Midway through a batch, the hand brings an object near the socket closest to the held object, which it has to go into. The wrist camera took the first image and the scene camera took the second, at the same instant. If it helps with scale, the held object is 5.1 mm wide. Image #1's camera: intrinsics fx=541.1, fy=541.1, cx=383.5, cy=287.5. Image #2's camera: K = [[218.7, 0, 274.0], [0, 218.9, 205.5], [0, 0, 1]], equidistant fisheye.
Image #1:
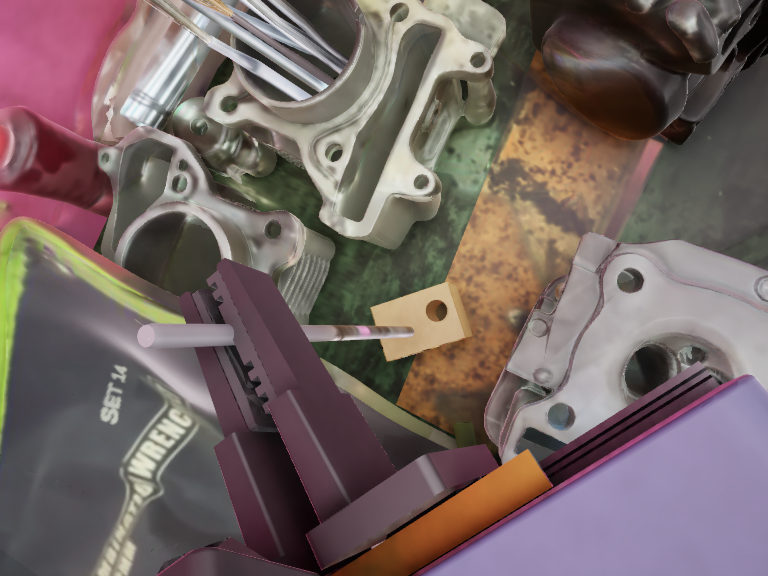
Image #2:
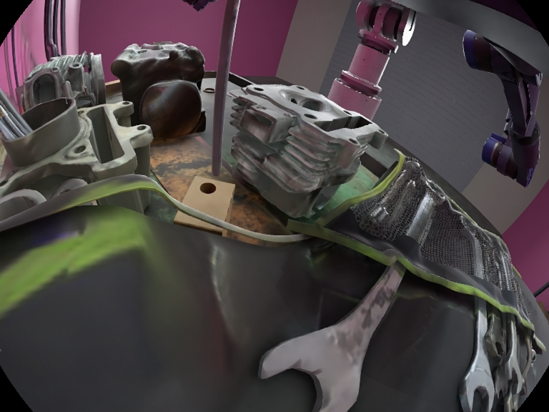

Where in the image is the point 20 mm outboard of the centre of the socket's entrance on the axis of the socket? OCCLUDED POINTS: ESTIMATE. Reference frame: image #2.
(209, 163)
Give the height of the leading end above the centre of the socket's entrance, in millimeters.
22.7 mm
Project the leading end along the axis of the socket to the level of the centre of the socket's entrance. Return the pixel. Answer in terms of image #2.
(213, 202)
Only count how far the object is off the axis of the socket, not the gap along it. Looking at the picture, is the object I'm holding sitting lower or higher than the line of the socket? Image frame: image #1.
lower
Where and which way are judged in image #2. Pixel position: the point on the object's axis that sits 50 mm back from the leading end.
(221, 86)
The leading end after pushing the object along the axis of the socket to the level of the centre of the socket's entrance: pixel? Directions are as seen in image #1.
(418, 331)
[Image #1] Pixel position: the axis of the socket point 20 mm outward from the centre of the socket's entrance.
(429, 309)
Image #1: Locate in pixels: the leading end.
(409, 331)
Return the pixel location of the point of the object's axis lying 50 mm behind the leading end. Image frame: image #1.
(370, 332)
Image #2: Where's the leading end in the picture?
(216, 173)
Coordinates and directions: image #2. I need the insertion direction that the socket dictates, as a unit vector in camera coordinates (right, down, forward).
[-0.25, 0.69, 0.68]
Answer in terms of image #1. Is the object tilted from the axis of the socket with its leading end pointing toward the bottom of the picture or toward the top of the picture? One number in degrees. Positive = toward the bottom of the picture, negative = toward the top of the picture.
1
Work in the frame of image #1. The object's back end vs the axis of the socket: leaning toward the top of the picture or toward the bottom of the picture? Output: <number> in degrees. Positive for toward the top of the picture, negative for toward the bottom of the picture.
1
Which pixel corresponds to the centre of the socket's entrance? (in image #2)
(207, 188)
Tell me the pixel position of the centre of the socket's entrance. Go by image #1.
(436, 310)
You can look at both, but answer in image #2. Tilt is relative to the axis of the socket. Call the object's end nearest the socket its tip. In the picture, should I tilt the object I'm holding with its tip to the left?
Yes
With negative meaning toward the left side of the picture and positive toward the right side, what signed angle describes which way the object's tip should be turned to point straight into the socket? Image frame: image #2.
-3°
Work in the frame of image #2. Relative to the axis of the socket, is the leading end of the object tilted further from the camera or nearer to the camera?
further
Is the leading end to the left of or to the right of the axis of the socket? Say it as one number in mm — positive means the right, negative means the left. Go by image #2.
4.4
